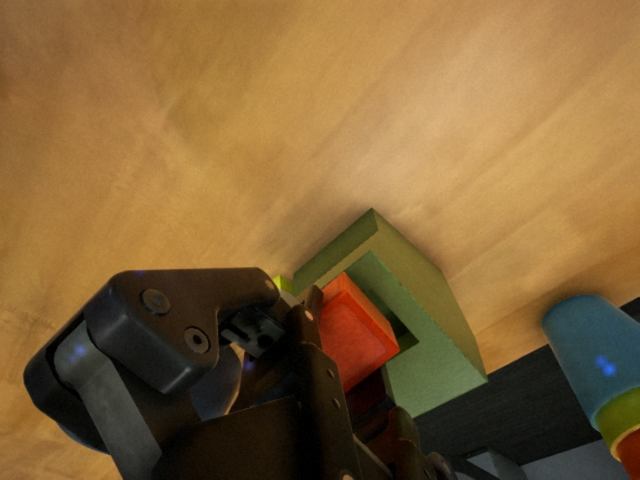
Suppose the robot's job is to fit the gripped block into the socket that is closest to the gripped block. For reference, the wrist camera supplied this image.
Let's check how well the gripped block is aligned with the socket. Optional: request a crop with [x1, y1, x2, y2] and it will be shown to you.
[220, 210, 490, 480]
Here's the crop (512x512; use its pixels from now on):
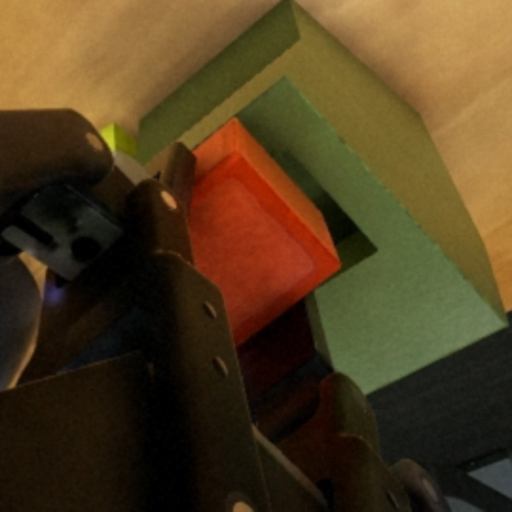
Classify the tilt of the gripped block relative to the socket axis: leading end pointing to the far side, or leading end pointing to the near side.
Far side
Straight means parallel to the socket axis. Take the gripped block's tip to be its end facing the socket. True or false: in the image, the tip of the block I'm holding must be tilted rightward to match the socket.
True
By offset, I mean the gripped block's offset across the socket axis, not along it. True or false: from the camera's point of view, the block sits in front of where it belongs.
True
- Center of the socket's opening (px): (280,234)
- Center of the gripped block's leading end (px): (226,207)
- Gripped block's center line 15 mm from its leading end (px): (227,232)
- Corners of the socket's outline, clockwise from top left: (188,219), (286,147), (380,251), (274,314)
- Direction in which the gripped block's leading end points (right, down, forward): [0.04, -0.16, 0.99]
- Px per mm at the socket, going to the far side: 3.0
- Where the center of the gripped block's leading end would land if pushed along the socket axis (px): (233,190)
